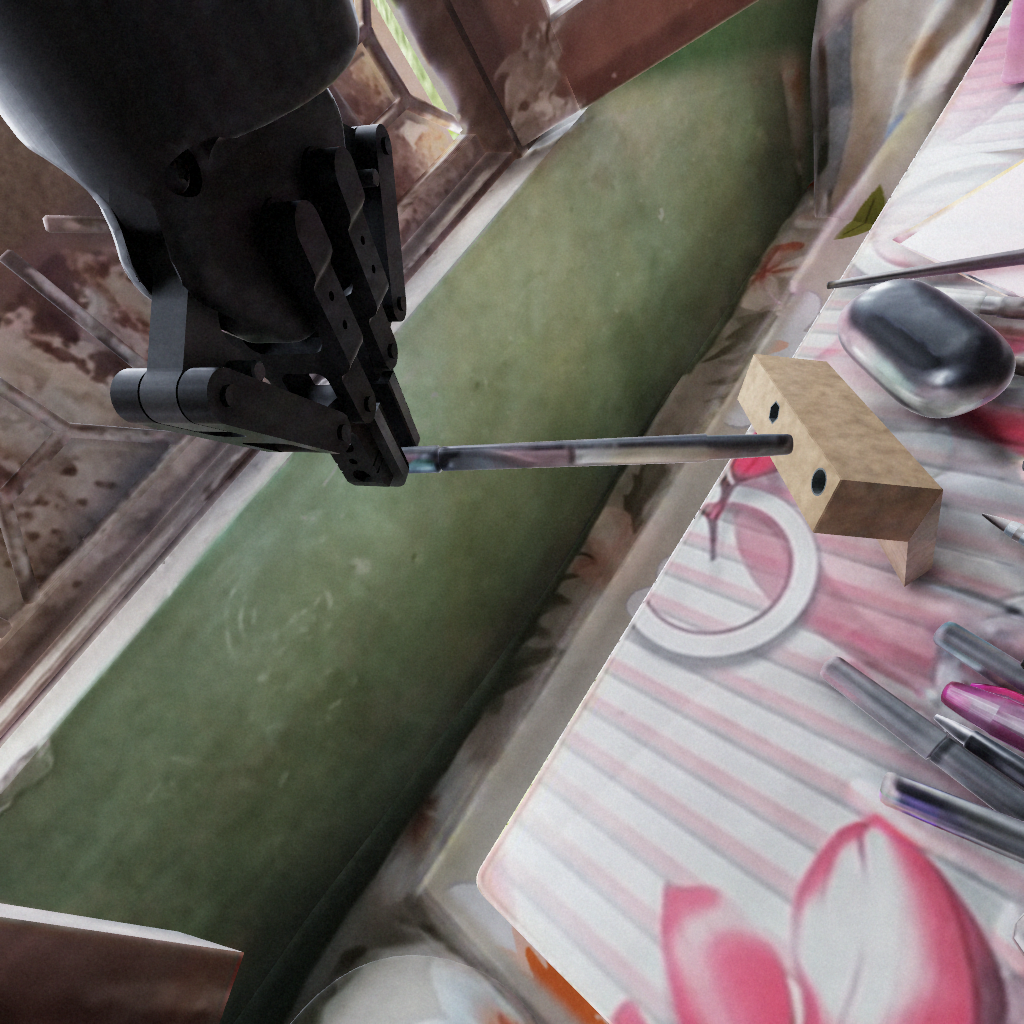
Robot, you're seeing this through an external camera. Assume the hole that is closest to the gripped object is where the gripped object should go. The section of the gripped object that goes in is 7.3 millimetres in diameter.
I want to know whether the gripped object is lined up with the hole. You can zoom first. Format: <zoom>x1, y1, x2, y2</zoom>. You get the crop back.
<zoom>690, 350, 870, 530</zoom>
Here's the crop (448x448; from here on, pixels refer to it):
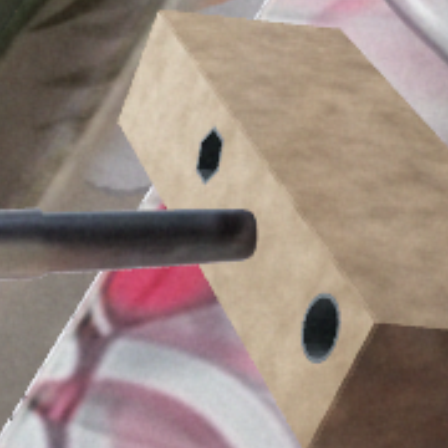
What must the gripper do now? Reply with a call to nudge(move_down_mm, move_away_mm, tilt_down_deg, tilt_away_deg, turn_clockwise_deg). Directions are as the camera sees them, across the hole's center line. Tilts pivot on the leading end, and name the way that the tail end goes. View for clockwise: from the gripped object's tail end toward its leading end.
nudge(11.0, 1.6, -8, -19, 0)
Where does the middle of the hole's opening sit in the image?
(320, 328)
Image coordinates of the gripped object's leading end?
(255, 234)
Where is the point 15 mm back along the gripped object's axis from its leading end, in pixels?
(128, 239)
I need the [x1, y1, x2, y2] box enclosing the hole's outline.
[303, 297, 337, 358]
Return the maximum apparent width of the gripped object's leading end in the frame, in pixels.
52
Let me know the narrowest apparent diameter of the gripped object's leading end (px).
7
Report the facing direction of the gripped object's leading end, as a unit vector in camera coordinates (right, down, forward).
[0.95, -0.01, -0.30]
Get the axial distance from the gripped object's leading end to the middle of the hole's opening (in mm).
11.1
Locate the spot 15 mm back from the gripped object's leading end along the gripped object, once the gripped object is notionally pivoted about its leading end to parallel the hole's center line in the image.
(139, 222)
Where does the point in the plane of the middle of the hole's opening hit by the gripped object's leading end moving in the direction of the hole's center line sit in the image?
(341, 243)
